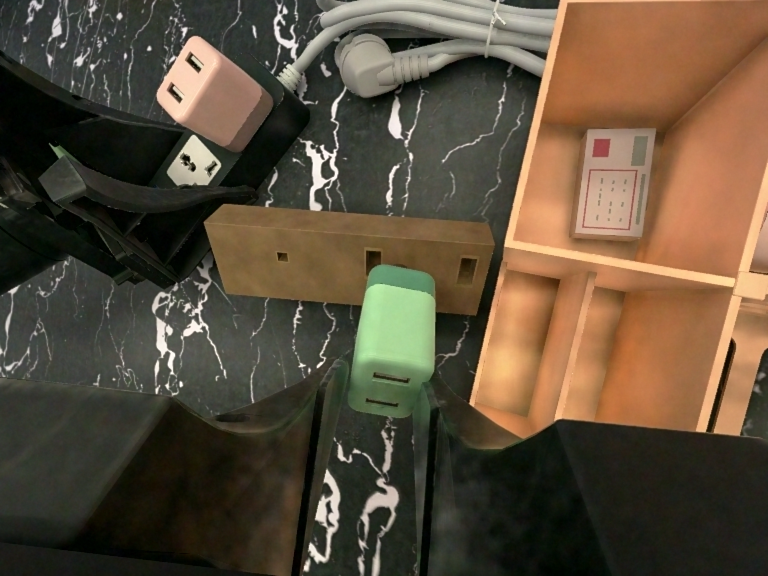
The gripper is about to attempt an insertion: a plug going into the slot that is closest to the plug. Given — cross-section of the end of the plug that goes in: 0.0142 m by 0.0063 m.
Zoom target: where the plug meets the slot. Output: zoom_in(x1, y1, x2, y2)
zoom_in(350, 220, 490, 360)
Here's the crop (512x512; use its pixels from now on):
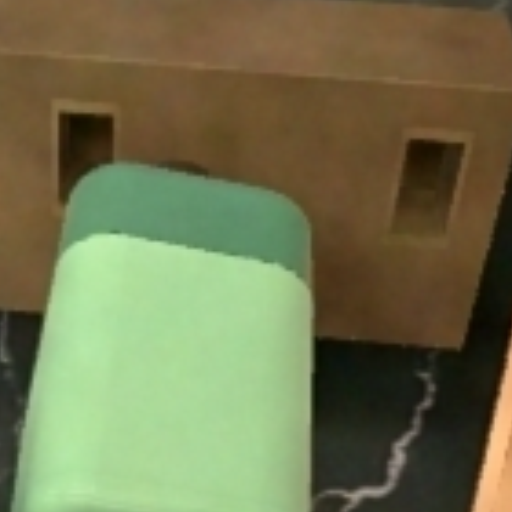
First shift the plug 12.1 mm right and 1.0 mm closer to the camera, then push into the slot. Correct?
No. That move goes the wrong way. Tilt the plug's back end 7° closer to the camera, pivoting on its leading end. Twist it 9° counterclockwise, as seen from its back end. Shift the plug 12.1 mm left and 1.0 mm closer to the camera. Then guide it straight in.
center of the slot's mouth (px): (85,162)
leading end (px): (173,200)
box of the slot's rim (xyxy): [58, 110, 114, 211]
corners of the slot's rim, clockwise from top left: (58,110), (114,115), (111,211), (58,206)
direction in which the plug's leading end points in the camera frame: [0.09, -0.70, 0.71]
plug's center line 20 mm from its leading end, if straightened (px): (163,298)
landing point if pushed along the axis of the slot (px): (175,182)
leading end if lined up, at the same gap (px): (81,179)
